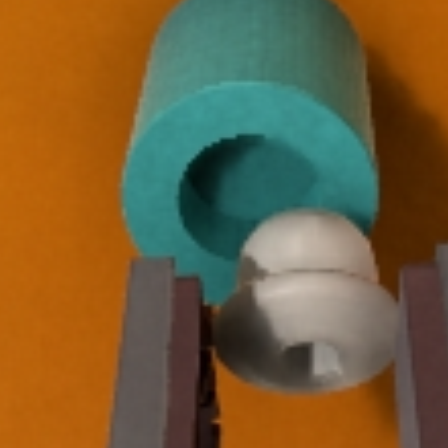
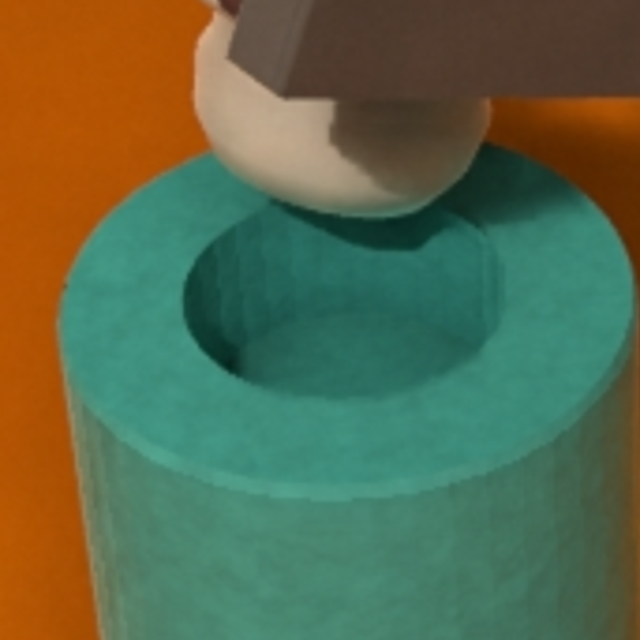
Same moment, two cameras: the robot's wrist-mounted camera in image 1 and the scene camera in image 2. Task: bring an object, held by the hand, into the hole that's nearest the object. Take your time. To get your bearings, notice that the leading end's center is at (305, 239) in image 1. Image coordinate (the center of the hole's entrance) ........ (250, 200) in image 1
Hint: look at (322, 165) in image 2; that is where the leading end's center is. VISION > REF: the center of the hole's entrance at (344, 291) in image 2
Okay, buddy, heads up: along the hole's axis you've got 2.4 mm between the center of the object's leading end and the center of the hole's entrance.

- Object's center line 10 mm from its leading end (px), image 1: (308, 342)
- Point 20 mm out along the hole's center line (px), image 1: (241, 350)
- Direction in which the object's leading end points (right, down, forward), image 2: [-0.19, 0.91, 0.36]
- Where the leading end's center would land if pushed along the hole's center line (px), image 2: (326, 208)
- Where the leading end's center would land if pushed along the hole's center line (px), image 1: (305, 223)

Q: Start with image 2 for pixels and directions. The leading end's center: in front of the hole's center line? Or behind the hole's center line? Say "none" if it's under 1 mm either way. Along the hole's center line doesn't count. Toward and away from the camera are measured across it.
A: Behind

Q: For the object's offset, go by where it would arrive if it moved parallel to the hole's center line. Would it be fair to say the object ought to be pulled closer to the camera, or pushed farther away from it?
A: pulled

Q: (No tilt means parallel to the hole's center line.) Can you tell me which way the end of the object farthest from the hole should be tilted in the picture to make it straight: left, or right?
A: Left

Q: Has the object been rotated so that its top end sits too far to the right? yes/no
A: yes

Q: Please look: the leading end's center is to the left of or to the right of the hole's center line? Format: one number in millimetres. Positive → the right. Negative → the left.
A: -0.5

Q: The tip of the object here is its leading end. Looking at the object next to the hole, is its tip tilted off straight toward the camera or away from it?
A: Its tip is tilted off toward the camera.

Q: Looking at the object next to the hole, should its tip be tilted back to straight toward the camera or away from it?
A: Its tip should be tilted back away from the camera.

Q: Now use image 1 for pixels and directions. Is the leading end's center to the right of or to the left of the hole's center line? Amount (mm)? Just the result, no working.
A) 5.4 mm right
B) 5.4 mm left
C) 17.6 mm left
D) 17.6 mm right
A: A
